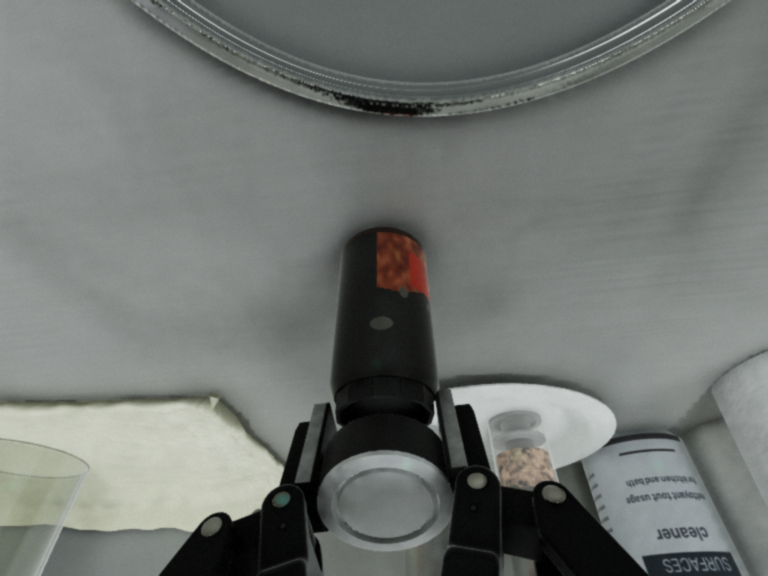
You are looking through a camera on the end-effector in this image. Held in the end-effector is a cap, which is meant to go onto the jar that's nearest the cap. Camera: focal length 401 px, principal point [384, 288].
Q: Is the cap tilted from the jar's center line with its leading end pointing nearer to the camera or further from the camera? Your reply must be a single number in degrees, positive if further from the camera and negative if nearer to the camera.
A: 25

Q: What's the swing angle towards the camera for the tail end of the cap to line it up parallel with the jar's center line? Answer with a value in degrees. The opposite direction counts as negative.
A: -25

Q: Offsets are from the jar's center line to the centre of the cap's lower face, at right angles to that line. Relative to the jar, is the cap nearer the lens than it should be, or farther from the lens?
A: Farther

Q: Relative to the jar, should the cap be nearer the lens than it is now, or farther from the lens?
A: Nearer

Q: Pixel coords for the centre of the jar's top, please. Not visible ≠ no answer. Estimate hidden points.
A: [384, 418]

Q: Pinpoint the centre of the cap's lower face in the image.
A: [385, 462]

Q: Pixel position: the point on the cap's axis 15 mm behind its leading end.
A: [385, 501]

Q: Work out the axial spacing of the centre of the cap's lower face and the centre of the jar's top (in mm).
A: 14.6 mm

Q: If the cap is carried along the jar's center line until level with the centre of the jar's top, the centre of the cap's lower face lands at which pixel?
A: [385, 420]

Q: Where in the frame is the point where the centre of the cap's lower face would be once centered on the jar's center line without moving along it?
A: [385, 460]

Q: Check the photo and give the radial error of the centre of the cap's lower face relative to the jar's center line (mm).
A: 1.7 mm
